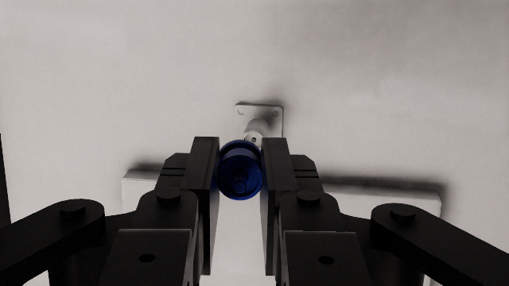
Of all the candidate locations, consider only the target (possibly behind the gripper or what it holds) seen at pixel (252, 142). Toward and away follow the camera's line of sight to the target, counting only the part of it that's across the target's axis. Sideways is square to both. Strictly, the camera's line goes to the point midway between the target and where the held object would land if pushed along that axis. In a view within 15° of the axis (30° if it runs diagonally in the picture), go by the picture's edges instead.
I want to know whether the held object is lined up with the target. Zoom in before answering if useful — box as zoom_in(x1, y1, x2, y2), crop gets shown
zoom_in(150, 110, 280, 240)
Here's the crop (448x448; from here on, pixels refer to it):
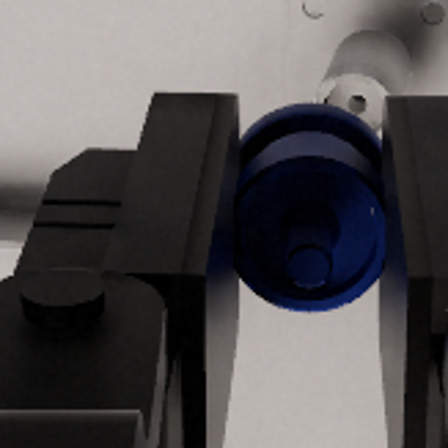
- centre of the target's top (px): (354, 111)
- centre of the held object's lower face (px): (310, 180)
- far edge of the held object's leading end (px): (281, 254)
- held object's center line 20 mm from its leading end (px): (309, 259)
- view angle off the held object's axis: 17°
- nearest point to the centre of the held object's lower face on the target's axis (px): (318, 203)
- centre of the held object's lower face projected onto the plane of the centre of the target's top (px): (347, 91)
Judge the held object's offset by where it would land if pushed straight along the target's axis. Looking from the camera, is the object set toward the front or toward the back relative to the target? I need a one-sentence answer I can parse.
It is set toward the front.
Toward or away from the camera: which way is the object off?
Toward the camera
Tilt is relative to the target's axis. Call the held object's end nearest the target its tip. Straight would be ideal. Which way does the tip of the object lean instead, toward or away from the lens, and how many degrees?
Away from the lens, 5°
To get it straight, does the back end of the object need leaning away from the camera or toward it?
Away from the camera
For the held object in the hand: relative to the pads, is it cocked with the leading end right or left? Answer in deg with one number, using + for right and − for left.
0
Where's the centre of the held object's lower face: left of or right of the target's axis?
left
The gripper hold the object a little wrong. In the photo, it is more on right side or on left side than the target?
Left side
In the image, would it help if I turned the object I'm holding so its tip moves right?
Yes
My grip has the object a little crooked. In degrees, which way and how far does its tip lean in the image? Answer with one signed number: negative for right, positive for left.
6°
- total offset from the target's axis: 2 mm
